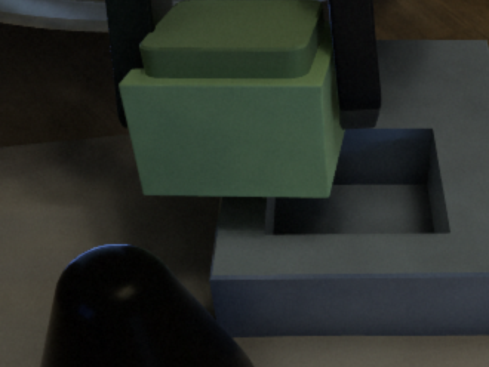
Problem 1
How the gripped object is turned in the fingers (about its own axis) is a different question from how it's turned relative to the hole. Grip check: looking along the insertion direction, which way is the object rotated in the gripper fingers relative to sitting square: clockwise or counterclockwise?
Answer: Clockwise

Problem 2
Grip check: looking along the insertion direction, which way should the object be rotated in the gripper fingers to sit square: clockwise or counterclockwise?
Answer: Counterclockwise

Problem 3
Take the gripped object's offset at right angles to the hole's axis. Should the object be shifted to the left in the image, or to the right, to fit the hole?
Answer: It should be shifted to the right.

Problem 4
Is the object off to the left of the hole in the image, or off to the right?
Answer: It's off to the left.

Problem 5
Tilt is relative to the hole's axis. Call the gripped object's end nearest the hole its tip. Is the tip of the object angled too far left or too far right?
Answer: Too far right

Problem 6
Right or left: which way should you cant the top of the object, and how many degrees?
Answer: Right, 2.1 degrees

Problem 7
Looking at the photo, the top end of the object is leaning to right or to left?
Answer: left

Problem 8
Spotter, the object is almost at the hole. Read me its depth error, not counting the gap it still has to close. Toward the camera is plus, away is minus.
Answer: +0.8 mm

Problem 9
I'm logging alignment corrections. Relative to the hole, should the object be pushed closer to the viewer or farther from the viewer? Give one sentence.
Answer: It should be pushed farther from the viewer.

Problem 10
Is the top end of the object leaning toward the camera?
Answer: No

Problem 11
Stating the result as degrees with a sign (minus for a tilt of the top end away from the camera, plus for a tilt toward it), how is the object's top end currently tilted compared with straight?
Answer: -9.6°

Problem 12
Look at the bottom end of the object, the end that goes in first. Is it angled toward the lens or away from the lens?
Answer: toward

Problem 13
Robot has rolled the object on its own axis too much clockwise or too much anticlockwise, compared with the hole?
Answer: clockwise

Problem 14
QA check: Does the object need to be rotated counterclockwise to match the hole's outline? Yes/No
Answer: Yes
